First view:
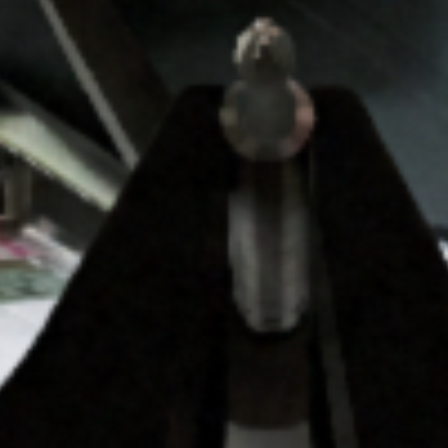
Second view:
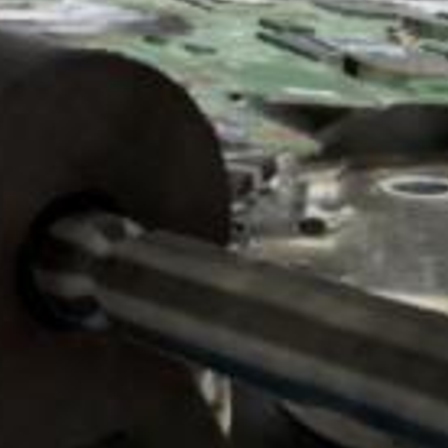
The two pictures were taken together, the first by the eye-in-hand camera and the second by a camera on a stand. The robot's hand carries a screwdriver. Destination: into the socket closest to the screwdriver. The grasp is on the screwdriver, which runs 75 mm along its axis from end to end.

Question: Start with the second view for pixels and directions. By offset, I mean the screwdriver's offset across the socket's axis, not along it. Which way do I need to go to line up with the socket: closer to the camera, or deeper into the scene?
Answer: Deeper into the scene.

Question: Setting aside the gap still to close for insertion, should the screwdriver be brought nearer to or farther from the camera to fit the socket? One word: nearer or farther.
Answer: farther

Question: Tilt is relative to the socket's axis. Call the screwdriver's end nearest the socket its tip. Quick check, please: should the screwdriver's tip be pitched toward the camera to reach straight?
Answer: Yes

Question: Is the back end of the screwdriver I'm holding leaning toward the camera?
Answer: Yes.

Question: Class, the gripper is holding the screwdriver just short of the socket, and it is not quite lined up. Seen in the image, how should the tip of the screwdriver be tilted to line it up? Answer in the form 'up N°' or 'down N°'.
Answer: up 2°

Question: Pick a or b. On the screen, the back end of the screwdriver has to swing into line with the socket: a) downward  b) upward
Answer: a

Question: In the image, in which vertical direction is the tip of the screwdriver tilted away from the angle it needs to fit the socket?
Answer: Down
